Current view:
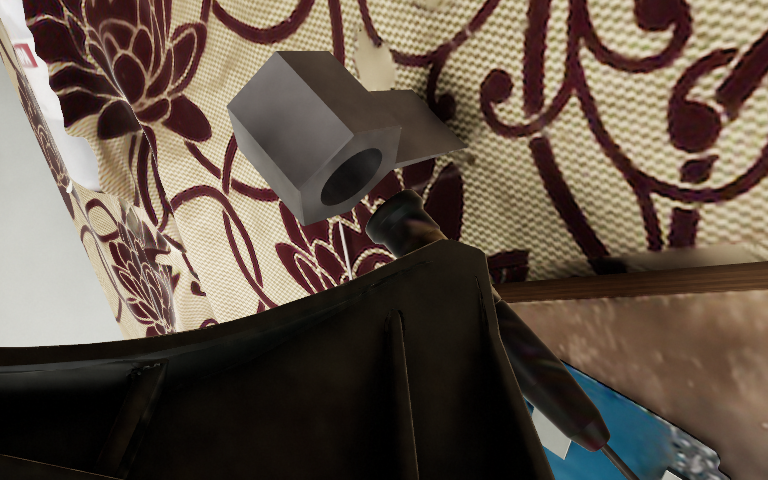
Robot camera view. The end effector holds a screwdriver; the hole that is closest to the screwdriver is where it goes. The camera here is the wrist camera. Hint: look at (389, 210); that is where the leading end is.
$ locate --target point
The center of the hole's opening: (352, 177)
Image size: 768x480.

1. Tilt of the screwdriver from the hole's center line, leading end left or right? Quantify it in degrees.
Left, 0.1°
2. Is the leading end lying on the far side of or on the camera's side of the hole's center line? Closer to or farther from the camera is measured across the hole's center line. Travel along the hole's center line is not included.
Far side
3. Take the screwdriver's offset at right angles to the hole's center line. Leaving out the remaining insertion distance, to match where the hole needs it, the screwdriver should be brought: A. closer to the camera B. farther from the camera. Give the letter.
A
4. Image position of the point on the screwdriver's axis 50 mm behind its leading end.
(517, 351)
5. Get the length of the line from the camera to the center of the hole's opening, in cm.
14.7 cm
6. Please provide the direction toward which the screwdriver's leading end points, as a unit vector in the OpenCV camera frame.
[-0.64, -0.72, 0.28]
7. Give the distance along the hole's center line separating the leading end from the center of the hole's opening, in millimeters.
13.0 mm
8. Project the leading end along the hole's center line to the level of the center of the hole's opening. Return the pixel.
(360, 178)
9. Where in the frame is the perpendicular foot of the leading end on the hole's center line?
(381, 210)
